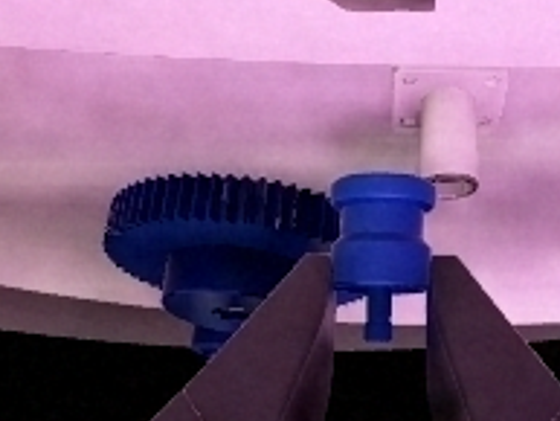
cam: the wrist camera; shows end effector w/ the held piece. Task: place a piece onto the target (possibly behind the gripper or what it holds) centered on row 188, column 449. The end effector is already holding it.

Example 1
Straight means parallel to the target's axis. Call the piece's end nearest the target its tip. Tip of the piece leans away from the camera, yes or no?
No

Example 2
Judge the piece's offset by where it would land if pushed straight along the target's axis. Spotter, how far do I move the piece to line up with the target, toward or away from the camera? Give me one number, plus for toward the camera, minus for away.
-6 mm

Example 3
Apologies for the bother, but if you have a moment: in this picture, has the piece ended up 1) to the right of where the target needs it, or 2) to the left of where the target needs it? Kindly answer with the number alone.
2

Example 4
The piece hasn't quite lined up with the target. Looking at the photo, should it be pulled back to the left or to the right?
It should be pulled back to the right.

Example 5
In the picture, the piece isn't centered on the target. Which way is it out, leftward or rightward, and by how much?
Leftward, 10 mm
